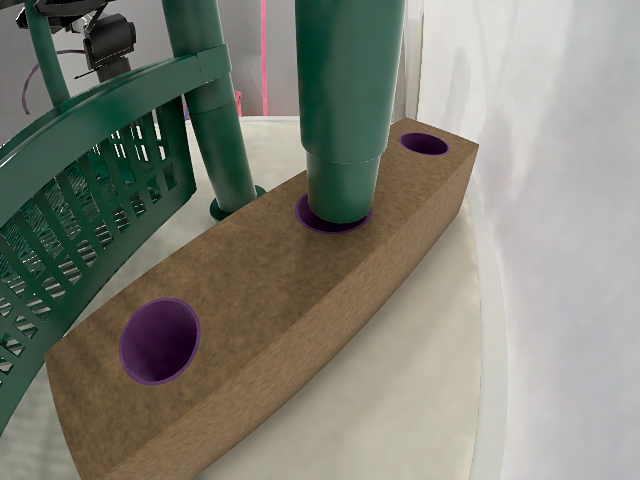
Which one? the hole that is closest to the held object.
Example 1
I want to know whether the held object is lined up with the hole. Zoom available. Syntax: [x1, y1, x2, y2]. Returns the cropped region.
[190, 0, 570, 380]
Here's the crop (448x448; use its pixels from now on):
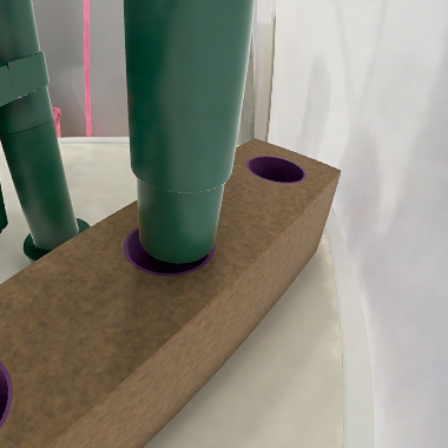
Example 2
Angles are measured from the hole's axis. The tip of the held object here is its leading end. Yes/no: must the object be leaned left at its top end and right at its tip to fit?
yes
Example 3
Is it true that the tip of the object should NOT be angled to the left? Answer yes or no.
yes
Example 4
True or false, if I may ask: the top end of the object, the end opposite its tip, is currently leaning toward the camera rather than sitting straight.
True
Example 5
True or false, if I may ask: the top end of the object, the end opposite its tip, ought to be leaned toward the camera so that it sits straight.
False
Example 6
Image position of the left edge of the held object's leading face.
(139, 235)
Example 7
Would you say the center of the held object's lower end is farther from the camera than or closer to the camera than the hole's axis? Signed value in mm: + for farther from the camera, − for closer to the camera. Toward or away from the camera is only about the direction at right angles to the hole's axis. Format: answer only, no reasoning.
-1.0
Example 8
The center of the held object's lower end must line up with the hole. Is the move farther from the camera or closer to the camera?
Farther
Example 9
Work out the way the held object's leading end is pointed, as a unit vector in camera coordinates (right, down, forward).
[0.00, 0.63, 0.78]
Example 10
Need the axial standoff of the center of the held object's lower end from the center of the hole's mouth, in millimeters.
3.3
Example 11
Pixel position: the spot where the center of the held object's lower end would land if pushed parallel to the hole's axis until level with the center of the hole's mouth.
(177, 246)
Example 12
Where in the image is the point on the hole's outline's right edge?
(211, 243)
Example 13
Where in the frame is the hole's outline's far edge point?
(169, 219)
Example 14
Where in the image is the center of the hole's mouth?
(169, 244)
